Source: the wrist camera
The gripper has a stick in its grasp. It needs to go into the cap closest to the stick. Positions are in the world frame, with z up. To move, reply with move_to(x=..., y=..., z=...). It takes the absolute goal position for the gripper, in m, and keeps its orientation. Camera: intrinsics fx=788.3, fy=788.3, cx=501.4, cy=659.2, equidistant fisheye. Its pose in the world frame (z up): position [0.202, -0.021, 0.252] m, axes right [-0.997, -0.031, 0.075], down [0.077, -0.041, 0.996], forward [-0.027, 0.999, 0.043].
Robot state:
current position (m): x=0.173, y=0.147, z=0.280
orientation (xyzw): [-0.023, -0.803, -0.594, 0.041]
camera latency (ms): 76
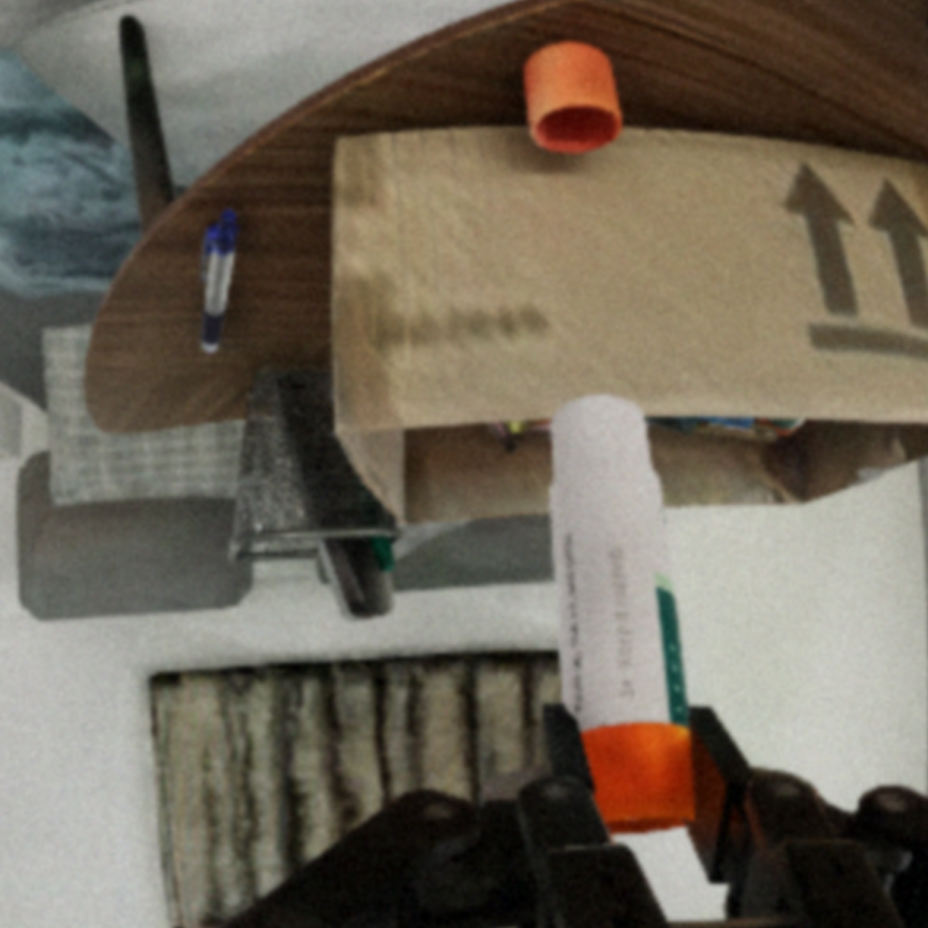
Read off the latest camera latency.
76 ms
